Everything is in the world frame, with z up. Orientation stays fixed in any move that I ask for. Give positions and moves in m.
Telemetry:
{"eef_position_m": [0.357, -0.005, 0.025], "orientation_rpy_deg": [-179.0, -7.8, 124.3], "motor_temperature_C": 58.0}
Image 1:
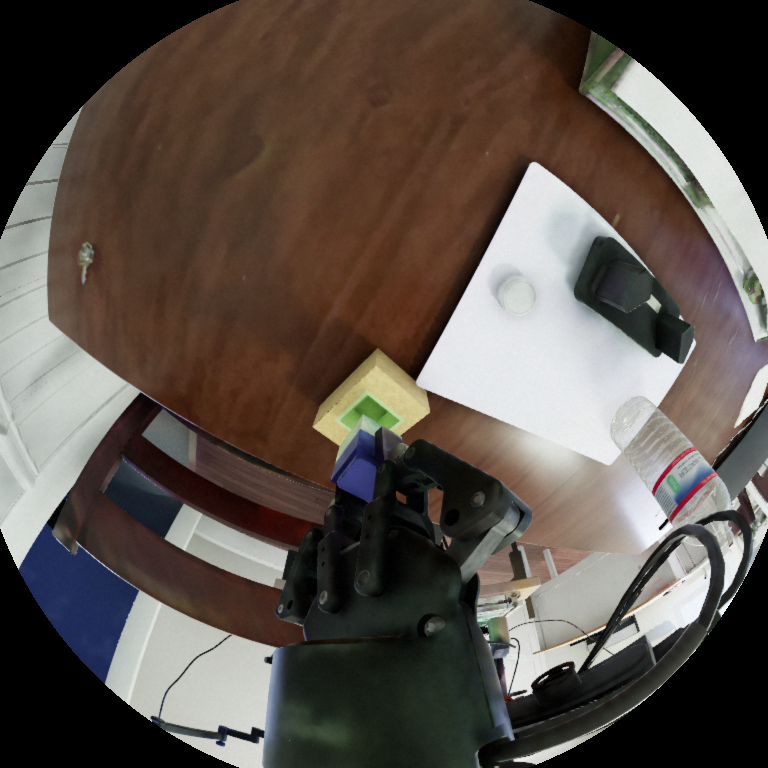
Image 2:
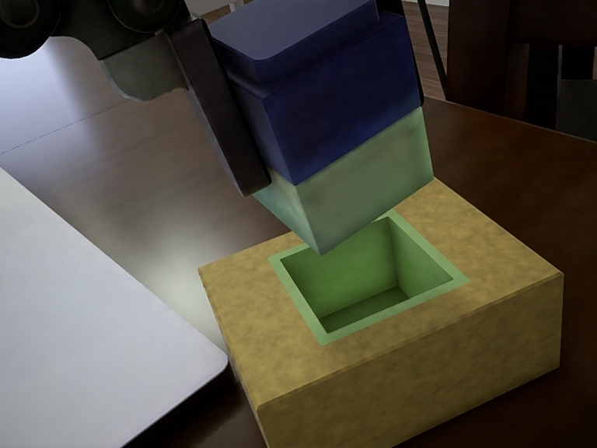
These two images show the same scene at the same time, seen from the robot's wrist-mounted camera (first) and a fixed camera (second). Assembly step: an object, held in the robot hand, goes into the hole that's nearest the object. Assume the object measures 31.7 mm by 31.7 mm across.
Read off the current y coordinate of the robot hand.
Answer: -0.005

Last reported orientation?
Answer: [-179.0, -7.8, 124.3]

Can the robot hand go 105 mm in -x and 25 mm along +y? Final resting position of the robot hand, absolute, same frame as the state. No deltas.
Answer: [0.252, 0.020, 0.025]
